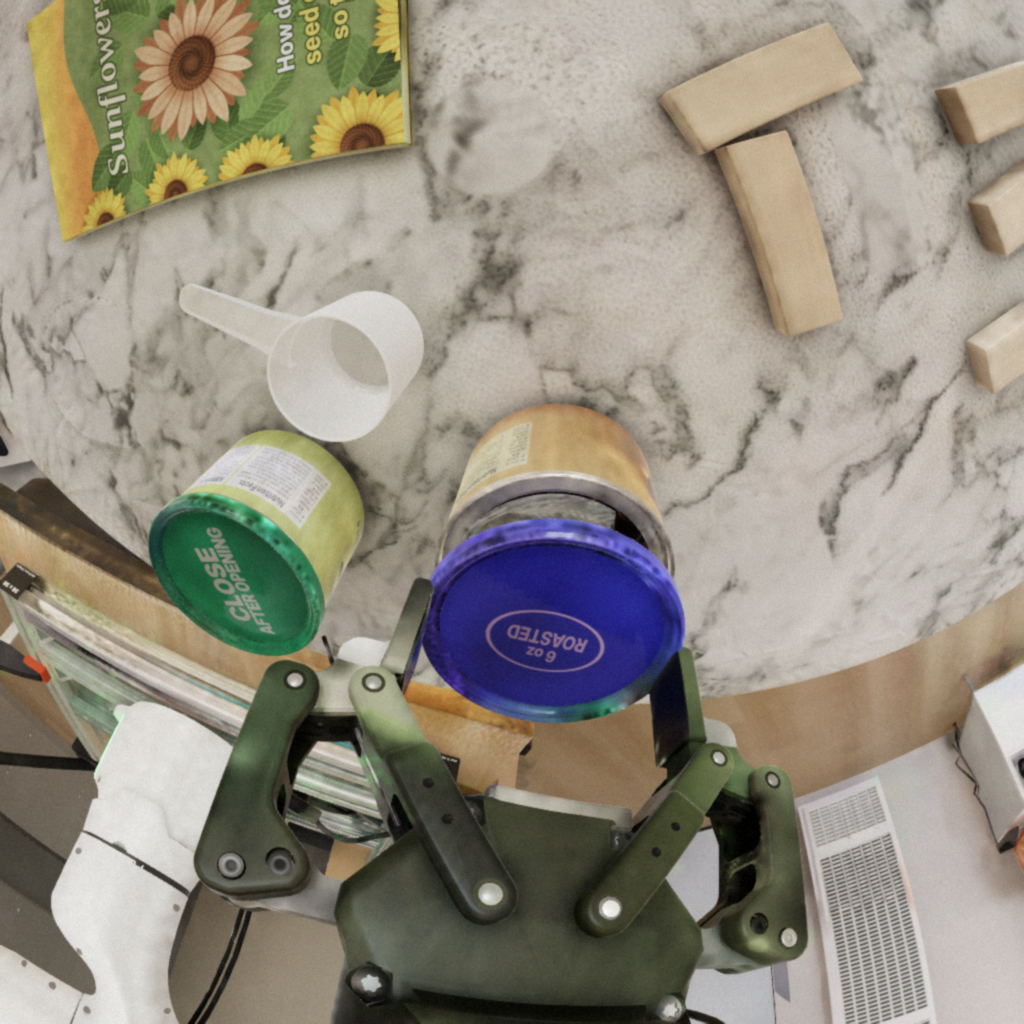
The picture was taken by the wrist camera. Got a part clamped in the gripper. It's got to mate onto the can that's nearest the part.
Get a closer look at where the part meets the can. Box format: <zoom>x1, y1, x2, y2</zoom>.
<zoom>320, 360, 800, 840</zoom>
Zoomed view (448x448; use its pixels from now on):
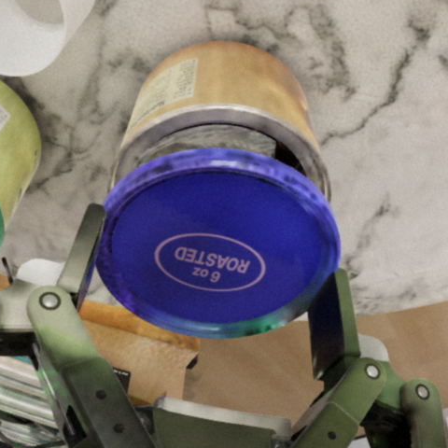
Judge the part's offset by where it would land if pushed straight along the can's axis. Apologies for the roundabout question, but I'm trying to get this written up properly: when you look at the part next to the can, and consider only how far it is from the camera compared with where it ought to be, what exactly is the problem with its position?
It's too far from the camera
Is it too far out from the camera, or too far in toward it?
Too far out from the camera, 4.3 mm.
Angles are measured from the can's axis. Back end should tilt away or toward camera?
away
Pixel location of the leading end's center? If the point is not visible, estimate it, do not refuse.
(216, 251)
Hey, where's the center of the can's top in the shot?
(218, 206)
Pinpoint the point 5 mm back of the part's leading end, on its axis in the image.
(215, 261)
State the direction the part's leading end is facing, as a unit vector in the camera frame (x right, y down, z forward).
[0.10, -0.51, 0.85]
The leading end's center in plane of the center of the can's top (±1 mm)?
No
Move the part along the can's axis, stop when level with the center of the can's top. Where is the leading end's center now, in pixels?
(217, 214)
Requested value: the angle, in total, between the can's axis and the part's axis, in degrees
3
